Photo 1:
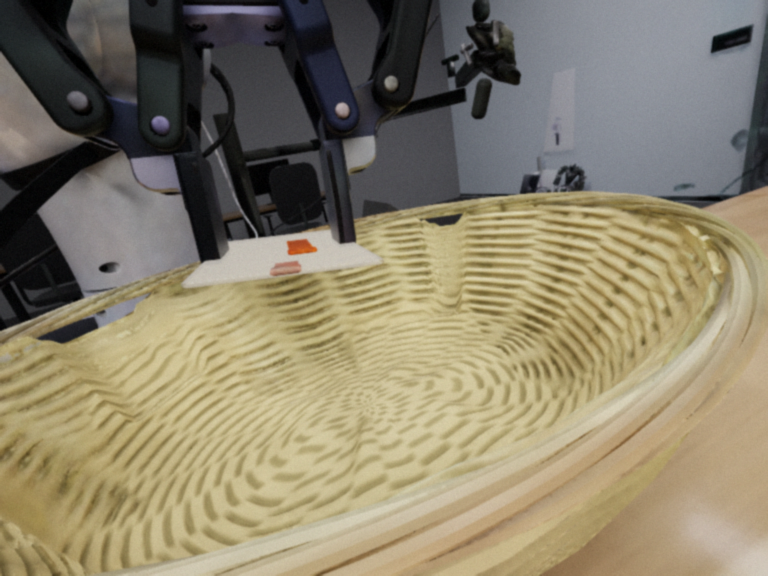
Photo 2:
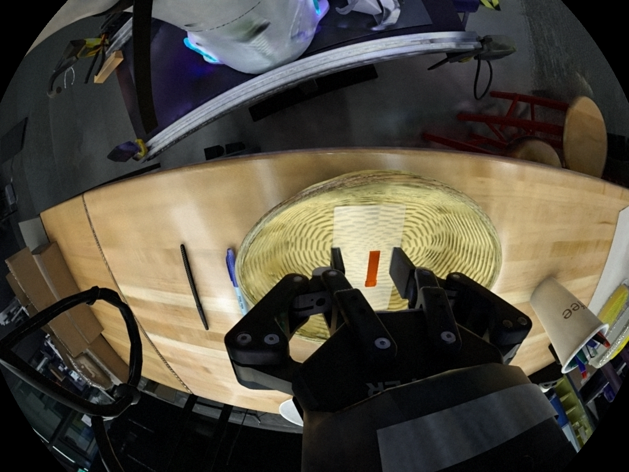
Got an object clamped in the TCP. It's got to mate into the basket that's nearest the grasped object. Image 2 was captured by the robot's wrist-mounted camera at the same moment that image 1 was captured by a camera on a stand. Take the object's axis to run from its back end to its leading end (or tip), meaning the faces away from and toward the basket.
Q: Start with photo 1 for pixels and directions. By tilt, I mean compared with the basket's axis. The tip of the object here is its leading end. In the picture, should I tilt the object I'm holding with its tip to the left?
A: No

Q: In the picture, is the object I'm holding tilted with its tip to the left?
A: Yes

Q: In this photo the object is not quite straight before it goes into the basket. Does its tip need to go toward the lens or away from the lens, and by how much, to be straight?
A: Away from the lens, 3°

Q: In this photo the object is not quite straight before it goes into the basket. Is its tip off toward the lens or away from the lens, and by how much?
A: Toward the lens, 3°

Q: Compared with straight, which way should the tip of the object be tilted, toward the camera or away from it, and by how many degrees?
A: Away from the camera, 3°

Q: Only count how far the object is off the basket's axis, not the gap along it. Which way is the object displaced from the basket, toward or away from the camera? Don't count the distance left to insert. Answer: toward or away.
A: away

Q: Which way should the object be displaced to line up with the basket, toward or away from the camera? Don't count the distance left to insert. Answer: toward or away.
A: toward

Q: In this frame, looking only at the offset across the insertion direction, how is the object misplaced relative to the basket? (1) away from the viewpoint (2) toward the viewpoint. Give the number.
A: 1

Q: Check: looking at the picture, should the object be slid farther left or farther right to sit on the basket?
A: Farther right

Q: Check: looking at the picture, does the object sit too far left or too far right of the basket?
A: Too far left

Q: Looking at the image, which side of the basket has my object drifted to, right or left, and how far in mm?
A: Left, 14.9 mm
